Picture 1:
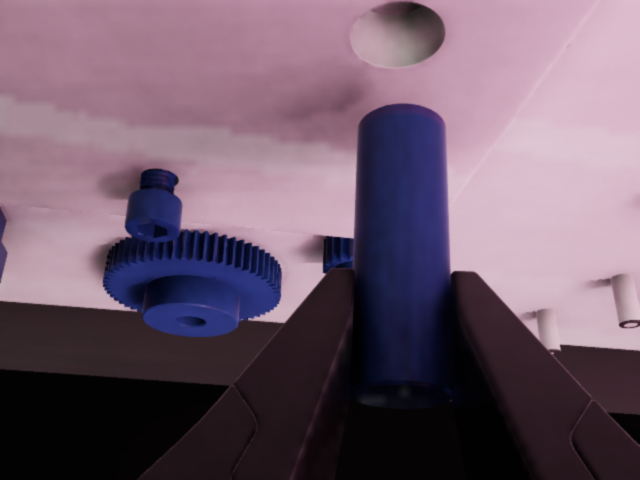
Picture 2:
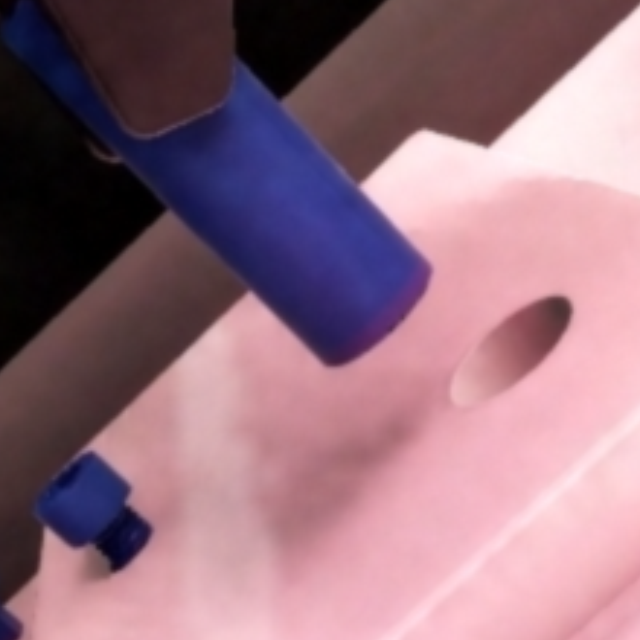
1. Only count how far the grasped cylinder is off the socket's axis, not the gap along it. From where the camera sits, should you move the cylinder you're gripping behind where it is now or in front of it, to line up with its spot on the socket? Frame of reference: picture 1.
In front

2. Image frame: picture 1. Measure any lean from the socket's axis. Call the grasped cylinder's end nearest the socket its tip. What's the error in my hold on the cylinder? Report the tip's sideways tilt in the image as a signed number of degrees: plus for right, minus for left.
2°

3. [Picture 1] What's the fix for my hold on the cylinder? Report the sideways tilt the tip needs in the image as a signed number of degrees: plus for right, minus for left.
-2°

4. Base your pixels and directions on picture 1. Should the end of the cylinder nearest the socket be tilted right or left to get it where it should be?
left
